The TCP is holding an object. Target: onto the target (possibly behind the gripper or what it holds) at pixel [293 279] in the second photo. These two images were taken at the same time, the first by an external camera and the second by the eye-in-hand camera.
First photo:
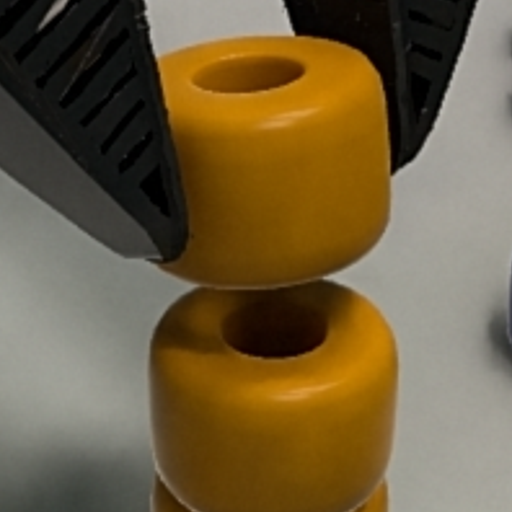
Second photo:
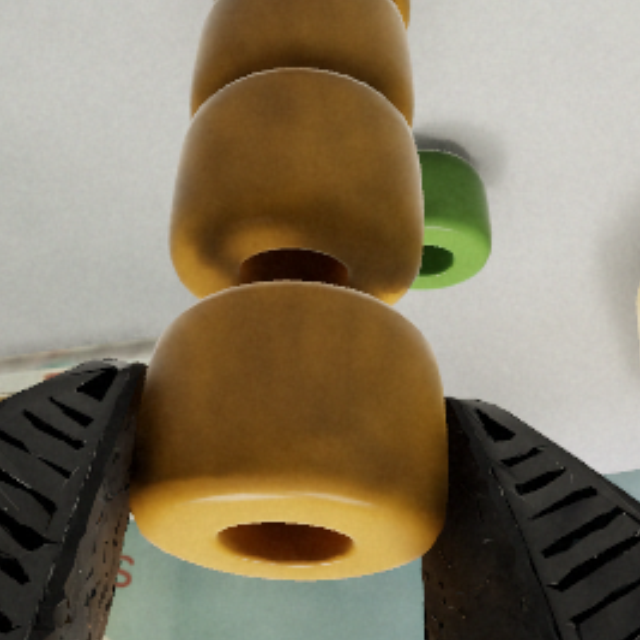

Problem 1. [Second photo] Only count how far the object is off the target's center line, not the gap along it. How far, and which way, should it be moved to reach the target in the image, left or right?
0.6 mm left
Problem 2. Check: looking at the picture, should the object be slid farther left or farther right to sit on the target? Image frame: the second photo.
Farther left
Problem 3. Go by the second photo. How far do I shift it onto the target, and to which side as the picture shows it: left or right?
0.6 mm to the left
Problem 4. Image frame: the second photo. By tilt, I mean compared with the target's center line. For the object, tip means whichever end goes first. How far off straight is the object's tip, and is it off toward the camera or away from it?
8°, away from the camera
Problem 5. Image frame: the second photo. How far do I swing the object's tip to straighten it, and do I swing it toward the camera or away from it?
8°, toward the camera
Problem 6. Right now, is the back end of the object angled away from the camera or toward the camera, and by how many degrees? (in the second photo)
Toward the camera, 8 degrees
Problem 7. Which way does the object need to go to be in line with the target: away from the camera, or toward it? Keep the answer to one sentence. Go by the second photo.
It needs to go away from the camera.
